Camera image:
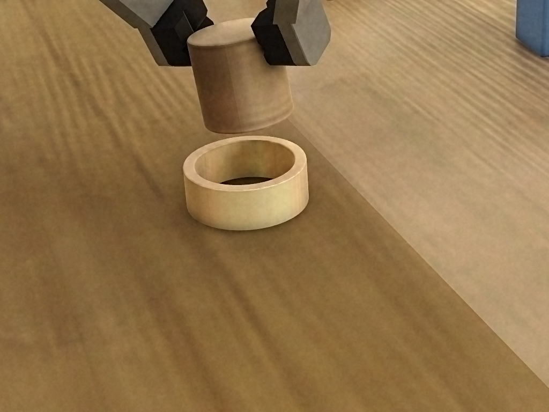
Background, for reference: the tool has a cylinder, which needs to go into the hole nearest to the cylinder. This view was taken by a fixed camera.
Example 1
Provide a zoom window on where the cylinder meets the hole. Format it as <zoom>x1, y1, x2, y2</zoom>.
<zoom>140, 20, 370, 250</zoom>
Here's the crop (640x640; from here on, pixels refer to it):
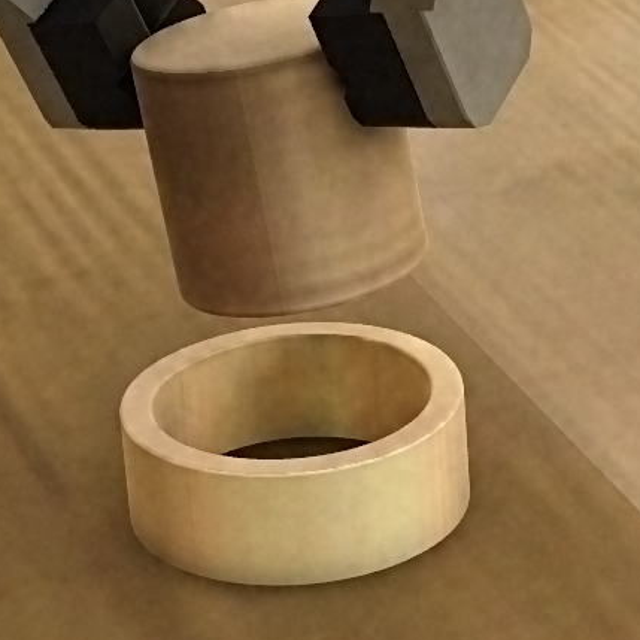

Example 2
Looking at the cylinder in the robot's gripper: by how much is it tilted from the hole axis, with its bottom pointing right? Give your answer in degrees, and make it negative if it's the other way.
+6

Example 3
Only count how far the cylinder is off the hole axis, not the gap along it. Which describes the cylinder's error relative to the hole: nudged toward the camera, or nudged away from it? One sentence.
It's nudged away from the camera.

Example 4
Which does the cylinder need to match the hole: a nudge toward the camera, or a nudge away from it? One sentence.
It needs a nudge toward the camera.

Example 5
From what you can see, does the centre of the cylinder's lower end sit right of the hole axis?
Yes

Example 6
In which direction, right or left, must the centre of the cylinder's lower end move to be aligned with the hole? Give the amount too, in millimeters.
Left, 2.6 mm

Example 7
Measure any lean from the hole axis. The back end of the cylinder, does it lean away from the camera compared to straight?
Yes

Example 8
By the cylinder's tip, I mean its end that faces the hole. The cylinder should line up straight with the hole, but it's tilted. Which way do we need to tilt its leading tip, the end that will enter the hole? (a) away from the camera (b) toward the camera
a
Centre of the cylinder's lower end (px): (304, 273)
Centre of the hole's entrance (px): (291, 394)
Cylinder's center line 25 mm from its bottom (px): (263, 64)
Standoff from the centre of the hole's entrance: 13.8 mm
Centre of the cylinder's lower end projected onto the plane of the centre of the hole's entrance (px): (313, 380)
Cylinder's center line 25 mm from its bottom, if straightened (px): (288, 67)
